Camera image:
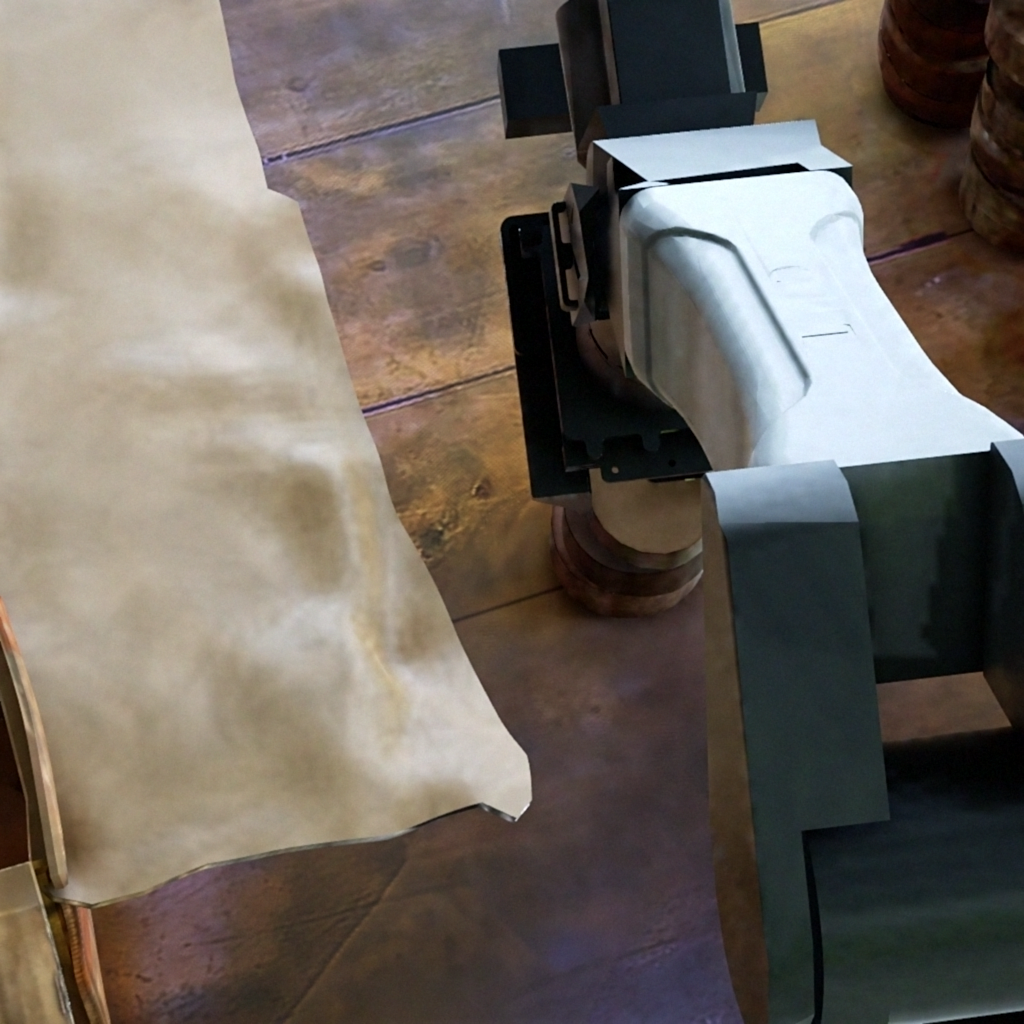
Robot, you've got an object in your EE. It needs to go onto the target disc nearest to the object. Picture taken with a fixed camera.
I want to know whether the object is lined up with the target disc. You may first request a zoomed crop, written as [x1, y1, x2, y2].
[520, 390, 820, 690]
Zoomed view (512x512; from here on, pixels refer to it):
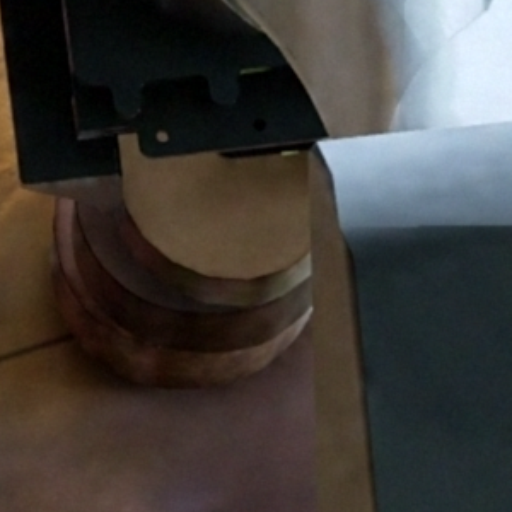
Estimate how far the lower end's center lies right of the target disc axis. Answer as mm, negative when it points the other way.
+5
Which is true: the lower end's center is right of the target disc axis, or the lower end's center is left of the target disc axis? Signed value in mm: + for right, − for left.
+5
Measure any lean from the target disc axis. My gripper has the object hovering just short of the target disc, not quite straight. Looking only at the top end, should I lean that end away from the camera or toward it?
Away from the camera.
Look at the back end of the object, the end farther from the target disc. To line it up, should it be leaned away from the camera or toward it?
Away
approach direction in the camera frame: [-0.02, 0.53, 0.85]
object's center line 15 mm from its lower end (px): (228, 167)
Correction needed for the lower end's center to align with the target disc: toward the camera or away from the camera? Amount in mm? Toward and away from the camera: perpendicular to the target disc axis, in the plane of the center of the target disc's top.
away, 5 mm
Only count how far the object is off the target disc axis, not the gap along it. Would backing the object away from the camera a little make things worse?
No
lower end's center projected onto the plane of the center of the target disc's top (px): (223, 208)
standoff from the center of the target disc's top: 7 mm
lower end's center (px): (225, 192)
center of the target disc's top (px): (204, 188)
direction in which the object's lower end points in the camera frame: [0.00, 0.37, 0.93]
